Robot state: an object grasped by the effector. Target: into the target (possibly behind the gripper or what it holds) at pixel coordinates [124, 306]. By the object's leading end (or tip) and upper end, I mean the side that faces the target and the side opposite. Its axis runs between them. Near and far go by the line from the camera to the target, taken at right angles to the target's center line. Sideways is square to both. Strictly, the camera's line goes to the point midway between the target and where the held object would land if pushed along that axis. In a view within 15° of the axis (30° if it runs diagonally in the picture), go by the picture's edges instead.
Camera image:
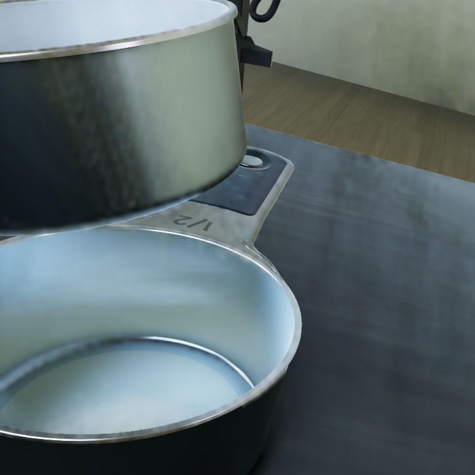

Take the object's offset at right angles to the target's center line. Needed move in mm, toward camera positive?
3.2 mm
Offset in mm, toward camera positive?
-3.2 mm
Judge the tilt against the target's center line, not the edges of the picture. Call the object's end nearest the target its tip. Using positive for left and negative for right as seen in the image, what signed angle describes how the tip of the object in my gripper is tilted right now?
-14.4°
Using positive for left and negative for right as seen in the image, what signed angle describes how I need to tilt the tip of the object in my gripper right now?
14.4°
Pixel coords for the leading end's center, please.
(98, 170)
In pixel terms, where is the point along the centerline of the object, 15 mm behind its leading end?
(70, 86)
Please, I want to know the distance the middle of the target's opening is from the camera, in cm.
13.4 cm
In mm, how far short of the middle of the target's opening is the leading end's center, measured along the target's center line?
28.5 mm
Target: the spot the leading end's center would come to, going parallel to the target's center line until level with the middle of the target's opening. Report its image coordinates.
(104, 298)
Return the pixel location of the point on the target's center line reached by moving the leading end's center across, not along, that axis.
(121, 179)
